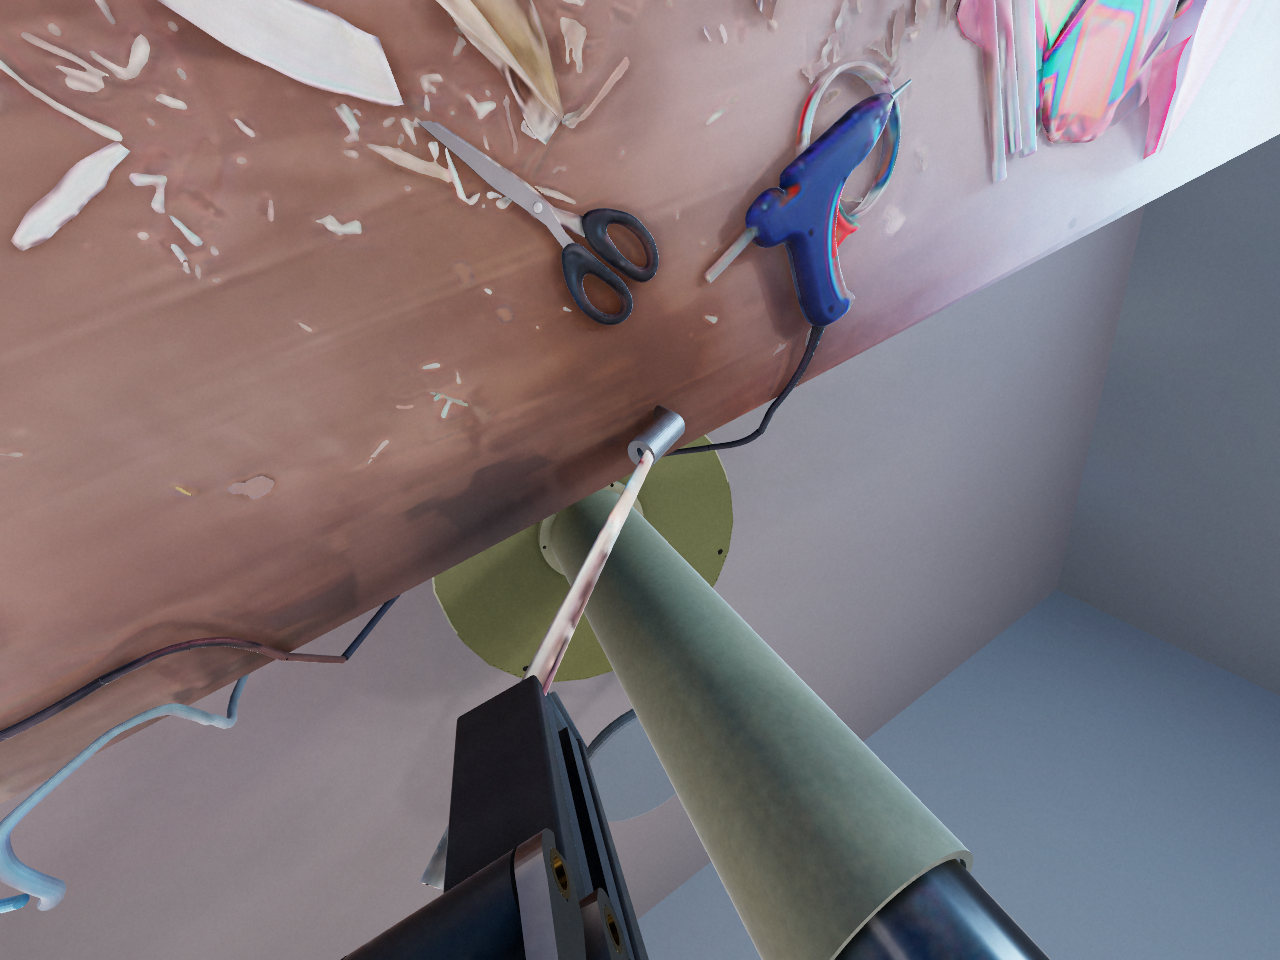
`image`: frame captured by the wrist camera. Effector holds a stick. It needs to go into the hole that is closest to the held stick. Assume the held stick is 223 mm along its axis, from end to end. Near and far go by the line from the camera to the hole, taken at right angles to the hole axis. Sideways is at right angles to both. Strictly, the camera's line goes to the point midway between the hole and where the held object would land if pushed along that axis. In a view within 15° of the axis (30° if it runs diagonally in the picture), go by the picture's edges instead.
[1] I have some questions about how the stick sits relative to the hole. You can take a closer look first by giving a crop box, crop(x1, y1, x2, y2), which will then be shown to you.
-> crop(600, 400, 700, 500)
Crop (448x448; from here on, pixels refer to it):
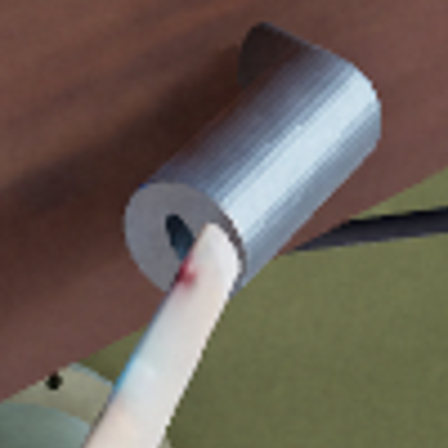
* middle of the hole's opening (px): [184, 244]
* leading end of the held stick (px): [222, 246]
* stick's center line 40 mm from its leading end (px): [154, 385]
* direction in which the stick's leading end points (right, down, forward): [0.23, -0.48, 0.85]
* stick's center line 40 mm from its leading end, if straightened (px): [72, 399]
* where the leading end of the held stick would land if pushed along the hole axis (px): [231, 237]
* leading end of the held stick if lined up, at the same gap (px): [174, 254]
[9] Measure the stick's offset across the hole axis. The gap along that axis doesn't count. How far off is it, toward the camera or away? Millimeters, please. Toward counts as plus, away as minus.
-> +8 mm
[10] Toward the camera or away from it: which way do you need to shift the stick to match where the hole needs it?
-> Away
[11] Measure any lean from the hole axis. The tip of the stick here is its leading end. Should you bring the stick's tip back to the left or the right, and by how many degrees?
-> The right, 9°
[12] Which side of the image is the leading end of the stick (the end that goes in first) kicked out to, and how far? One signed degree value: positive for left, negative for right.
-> 9°
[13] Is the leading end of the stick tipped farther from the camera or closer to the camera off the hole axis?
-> farther
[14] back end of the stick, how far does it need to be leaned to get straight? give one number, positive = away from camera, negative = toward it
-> +16°
